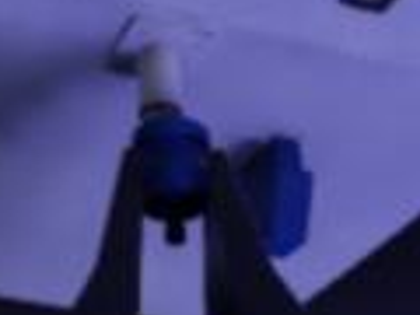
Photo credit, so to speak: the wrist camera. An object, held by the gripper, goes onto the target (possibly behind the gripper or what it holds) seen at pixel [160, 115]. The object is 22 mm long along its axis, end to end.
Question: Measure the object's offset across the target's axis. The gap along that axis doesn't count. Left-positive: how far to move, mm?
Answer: 2 mm

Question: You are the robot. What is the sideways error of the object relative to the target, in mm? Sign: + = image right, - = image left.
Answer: +2 mm

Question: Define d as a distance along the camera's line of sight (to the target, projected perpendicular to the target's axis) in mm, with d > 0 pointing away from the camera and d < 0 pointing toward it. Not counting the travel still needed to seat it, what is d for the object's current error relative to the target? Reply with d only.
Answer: -4

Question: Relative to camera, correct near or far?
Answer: Far

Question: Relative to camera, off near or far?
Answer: Near
